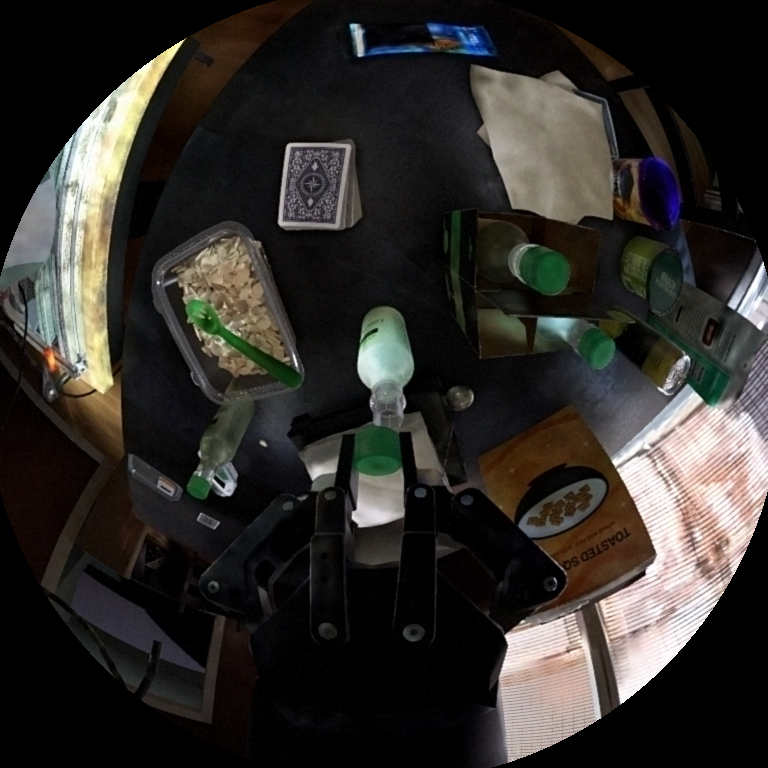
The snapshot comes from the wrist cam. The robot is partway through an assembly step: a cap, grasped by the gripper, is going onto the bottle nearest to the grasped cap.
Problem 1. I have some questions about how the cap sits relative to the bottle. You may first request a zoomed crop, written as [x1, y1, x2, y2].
[290, 340, 460, 510]
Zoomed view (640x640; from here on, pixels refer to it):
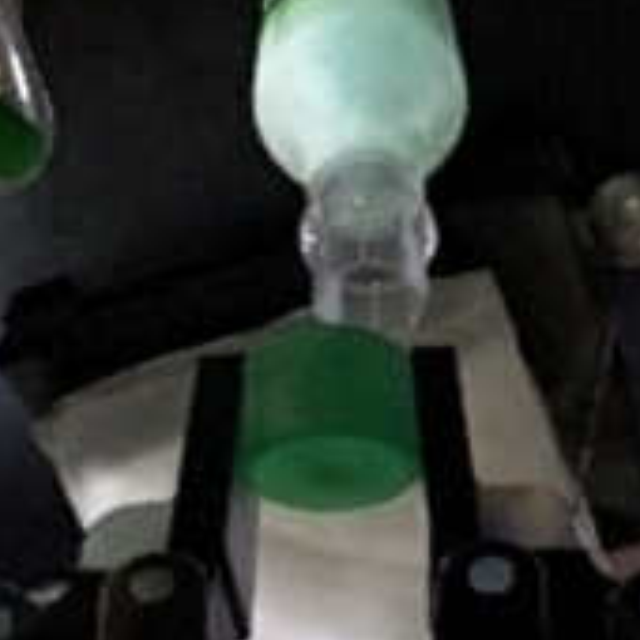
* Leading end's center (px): (328, 367)
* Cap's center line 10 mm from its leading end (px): (329, 426)
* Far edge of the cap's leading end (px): (331, 412)
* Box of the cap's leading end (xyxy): [243, 317, 414, 412]
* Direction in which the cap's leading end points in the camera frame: [-0.03, -0.71, 0.71]

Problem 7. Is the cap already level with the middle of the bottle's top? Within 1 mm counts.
No
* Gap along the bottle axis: 2.77 cm
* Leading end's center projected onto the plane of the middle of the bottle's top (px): (328, 246)

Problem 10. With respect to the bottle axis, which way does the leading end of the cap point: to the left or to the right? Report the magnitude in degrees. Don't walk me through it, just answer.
0 deg

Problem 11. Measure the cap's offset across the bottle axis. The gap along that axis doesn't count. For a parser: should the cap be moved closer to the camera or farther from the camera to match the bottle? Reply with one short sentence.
It should be moved farther from the camera.

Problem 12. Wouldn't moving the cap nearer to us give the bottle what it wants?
No

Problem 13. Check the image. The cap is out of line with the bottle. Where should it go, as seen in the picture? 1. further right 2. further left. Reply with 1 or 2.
1

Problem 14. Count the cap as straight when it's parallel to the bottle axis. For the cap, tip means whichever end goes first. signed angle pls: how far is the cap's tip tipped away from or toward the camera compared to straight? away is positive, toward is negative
-10°

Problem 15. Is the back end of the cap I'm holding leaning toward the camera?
No.
